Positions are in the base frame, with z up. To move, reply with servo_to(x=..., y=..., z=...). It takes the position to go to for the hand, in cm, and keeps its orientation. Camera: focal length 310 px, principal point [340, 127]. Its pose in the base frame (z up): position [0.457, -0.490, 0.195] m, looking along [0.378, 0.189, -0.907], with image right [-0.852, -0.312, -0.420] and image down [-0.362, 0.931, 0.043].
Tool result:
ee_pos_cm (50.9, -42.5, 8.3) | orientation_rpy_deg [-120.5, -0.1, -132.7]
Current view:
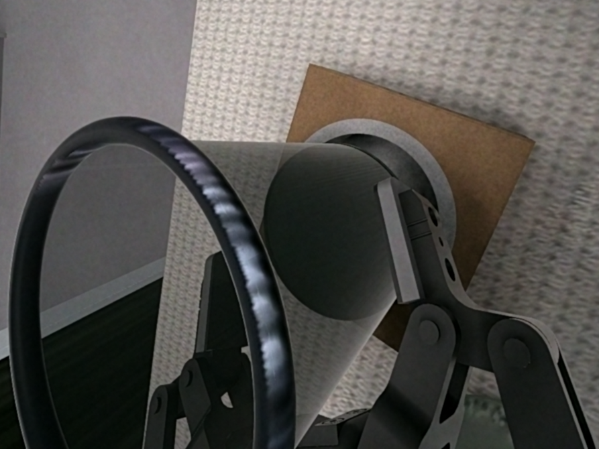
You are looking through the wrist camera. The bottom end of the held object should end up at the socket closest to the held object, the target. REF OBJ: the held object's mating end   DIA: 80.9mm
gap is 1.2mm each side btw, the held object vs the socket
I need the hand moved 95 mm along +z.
servo_to(x=50.9, y=-42.5, z=17.8)
